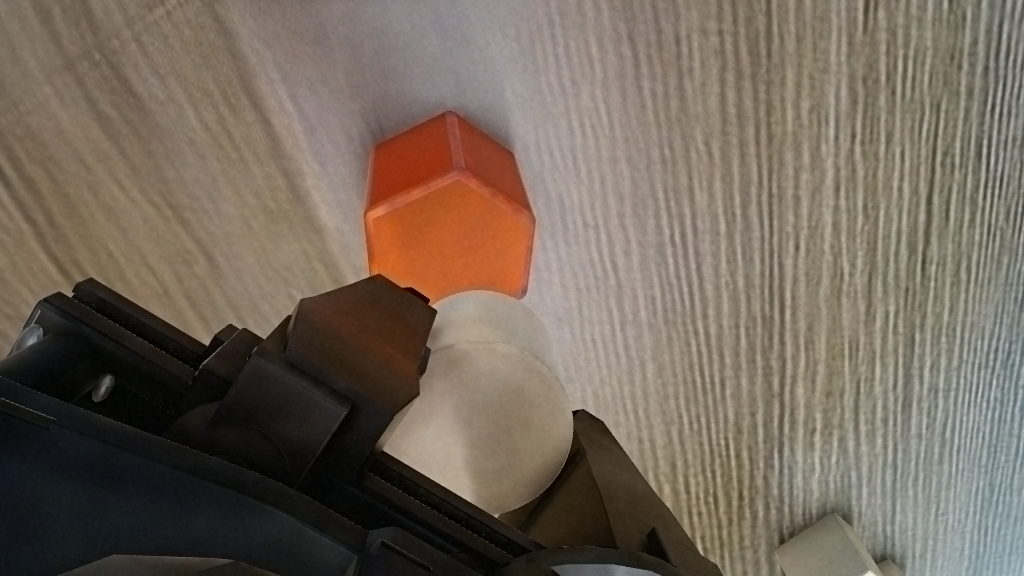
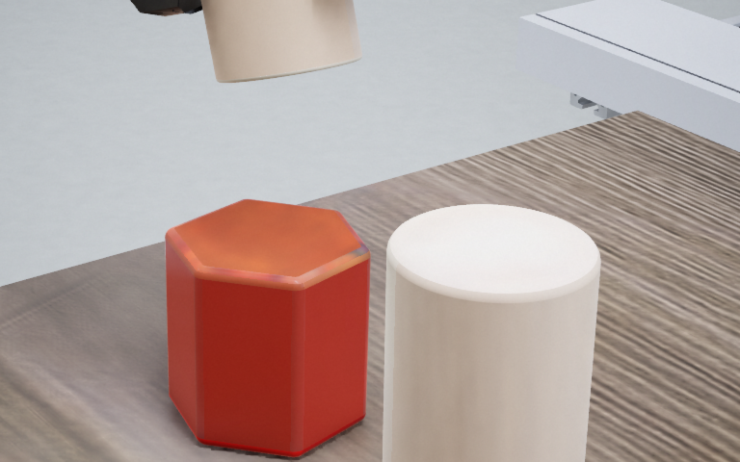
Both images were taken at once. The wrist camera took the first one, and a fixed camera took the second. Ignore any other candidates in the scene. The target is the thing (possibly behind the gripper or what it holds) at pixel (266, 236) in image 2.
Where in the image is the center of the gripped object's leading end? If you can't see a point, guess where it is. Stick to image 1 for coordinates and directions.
(479, 364)
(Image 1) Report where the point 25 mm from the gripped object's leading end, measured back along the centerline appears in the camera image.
(480, 418)
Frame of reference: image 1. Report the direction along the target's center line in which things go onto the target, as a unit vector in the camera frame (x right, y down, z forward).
[-0.12, -0.52, 0.84]
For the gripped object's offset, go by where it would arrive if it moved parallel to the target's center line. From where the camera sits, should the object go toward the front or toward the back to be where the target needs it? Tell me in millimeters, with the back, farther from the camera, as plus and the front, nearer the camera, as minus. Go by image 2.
+1 mm
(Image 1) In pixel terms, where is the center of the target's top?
(449, 257)
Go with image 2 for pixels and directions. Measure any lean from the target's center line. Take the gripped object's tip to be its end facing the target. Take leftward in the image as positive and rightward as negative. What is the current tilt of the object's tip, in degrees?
-10°
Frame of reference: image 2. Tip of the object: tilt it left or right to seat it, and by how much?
Left by 10°
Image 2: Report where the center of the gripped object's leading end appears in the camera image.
(289, 70)
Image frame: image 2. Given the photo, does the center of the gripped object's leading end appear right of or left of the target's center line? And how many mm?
Right, 4 mm
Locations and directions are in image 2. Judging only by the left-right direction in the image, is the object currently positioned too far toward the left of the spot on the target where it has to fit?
No
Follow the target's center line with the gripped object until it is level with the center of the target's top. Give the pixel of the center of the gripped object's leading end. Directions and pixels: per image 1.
(466, 267)
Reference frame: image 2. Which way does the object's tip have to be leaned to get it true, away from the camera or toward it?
Away
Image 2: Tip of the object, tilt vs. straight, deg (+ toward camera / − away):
15°
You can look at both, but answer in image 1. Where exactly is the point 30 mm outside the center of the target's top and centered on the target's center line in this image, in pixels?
(457, 333)
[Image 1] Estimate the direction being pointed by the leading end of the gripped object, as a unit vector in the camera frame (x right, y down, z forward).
[-0.05, -0.24, 0.97]
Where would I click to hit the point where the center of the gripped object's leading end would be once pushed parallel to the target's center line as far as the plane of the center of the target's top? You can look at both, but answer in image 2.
(288, 239)
